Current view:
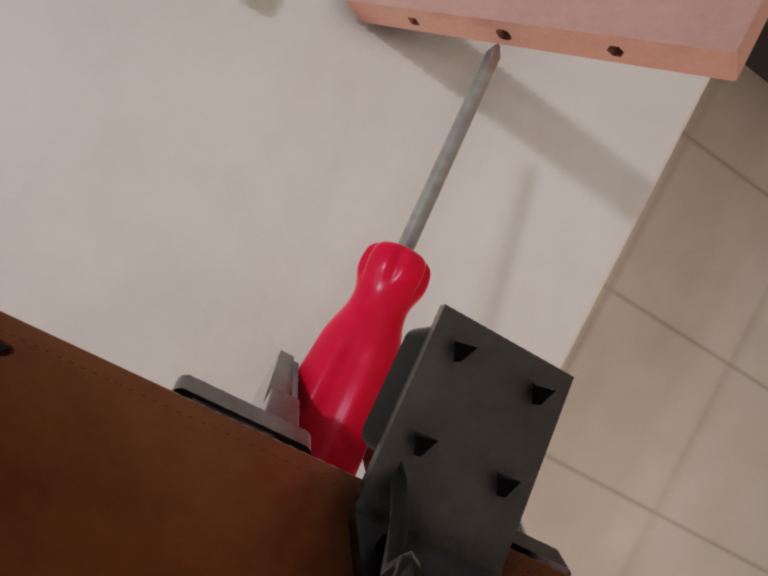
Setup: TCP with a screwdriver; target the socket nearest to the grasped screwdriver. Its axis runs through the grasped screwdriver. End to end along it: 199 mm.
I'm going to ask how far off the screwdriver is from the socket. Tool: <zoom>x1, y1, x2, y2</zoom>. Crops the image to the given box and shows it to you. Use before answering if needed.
<zoom>430, 0, 550, 120</zoom>
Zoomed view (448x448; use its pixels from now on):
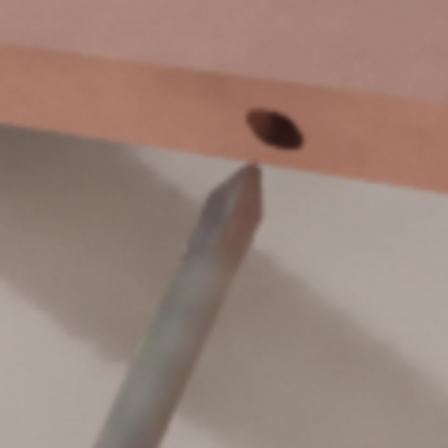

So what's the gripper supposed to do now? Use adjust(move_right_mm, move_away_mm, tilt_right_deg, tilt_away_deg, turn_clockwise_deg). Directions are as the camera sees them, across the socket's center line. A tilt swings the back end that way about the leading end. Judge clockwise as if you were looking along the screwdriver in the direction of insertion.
adjust(0.1, 2.0, -3, 15, 0)

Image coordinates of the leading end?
(253, 166)

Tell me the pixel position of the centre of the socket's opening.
(274, 129)

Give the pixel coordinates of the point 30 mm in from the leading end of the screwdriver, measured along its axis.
(147, 398)

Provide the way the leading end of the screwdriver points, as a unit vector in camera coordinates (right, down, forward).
[0.40, -0.87, 0.30]

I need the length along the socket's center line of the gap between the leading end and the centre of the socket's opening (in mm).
5.5 mm

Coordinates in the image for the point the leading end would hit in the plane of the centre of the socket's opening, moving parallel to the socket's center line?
(278, 119)
